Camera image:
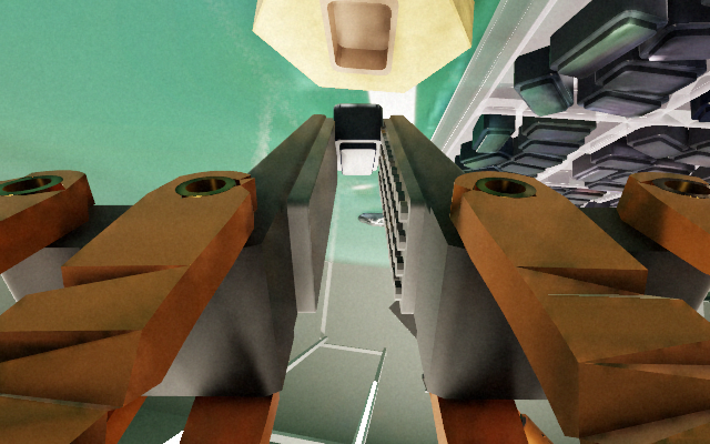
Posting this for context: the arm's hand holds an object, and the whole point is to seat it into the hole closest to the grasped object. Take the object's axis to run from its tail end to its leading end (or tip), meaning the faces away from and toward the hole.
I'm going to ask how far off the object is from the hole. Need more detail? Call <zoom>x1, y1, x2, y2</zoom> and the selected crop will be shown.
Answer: <zoom>250, 0, 540, 290</zoom>
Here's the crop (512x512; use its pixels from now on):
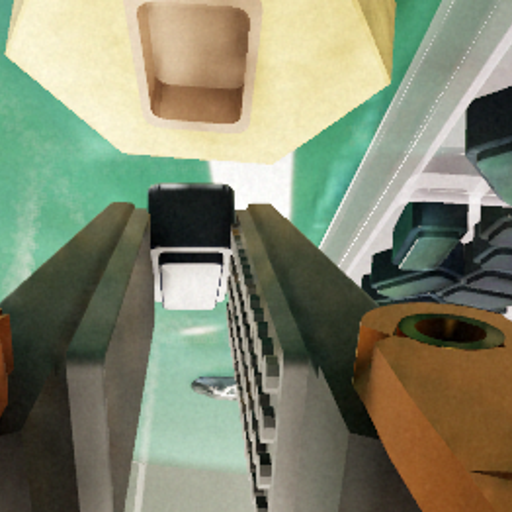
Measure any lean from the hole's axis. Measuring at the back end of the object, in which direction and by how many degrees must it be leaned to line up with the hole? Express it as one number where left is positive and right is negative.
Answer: +6°
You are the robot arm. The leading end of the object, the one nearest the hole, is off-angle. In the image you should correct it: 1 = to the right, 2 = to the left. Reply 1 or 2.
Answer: 1
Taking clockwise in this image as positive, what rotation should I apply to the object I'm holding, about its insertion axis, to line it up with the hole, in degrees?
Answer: -3°
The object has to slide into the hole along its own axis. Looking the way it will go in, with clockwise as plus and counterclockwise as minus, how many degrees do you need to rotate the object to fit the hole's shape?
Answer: -3°
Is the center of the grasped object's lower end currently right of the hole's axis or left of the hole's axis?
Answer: right
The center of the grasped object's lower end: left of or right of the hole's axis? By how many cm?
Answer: 0.22 cm right
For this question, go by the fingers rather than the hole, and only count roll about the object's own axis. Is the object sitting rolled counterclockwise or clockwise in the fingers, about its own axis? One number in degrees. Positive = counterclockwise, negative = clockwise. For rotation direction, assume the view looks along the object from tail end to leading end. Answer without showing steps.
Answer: -1
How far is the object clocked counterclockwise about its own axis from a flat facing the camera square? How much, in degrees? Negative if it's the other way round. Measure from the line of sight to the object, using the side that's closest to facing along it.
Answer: -1
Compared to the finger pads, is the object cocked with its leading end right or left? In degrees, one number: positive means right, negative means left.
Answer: -1
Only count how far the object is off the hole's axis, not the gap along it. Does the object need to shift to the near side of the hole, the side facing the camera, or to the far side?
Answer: near
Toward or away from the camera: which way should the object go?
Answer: Toward the camera
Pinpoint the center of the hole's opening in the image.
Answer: (194, 71)
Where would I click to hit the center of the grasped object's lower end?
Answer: (189, 220)
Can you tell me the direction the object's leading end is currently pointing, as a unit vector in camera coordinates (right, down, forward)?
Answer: [0.00, -0.98, 0.18]
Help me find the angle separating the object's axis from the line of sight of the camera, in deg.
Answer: 64
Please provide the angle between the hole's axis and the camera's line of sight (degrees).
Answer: 54
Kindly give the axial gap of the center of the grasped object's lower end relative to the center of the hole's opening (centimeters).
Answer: 2.57
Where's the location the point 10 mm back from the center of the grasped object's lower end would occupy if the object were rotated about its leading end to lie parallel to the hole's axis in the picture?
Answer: (183, 272)
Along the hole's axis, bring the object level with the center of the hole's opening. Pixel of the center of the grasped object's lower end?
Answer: (204, 92)
